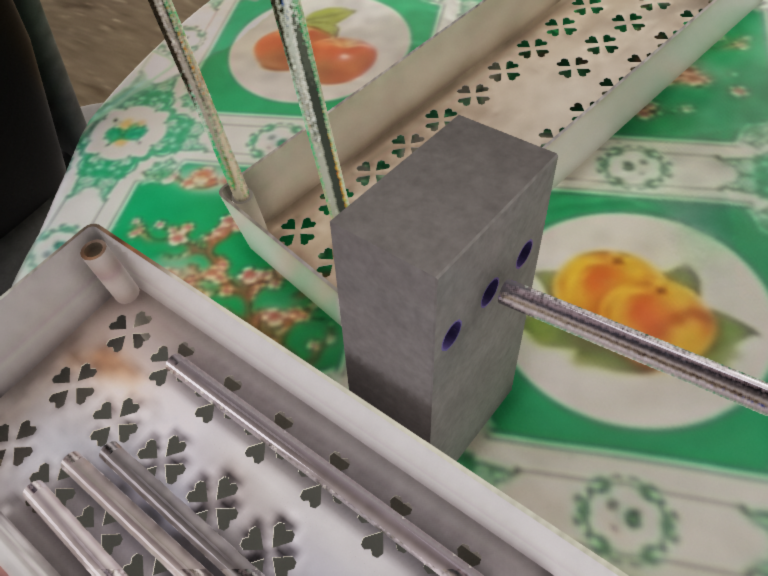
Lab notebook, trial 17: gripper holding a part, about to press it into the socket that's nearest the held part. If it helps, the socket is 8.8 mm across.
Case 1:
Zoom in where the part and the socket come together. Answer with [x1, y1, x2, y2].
[460, 220, 600, 360]
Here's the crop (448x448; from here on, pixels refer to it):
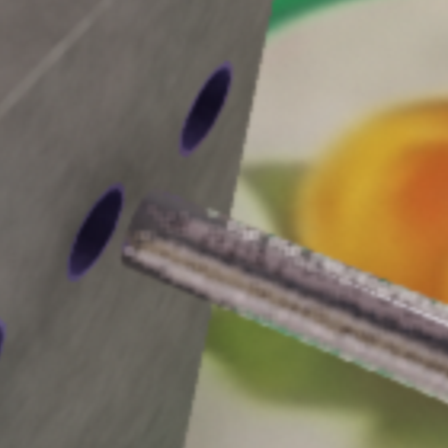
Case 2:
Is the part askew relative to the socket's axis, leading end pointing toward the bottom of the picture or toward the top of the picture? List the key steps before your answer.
Leading end at (141, 227)
20 mm back along its center line: (351, 314)
If it were straight, that would be at (343, 331)
The difference has a component of 18.9 px toward the top of the picture
At about 11.76 px/mm, that's 18.9 / 11.76 = 1.6 mm
Its back end leans asin(1.6 / 20) = 5° that way, so its leading end points toward the bottom of the picture
=> Down
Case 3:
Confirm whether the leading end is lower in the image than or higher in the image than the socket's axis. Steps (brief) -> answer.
Leading end at (141, 227), socket at (95, 232)
Gap along the axis ≈ 4.8 mm
Pushed straight in, it lands at (95, 204)
Its miss has a component of 25.1 px toward the top of the picture
Scale that way ≈ 10.99 px/mm
Offset = 25.1 / 10.99 = 2.3 mm
=> Higher
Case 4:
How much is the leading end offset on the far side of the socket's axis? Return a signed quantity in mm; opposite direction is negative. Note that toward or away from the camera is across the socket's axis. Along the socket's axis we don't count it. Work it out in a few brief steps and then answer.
Leading end at (141, 227), socket at (95, 232)
Gap along the axis ≈ 4.8 mm
Pushed straight in, it lands at (95, 204)
Its miss has a component of 14.1 px nearer to the camera
Scale that way ≈ 3.35 px/mm
Offset = 14.1 / 3.35 = 4.2 mm
=> -4.2
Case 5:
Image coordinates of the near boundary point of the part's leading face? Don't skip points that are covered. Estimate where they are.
(130, 221)
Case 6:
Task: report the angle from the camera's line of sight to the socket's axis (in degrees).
73°
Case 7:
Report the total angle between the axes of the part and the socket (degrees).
5°
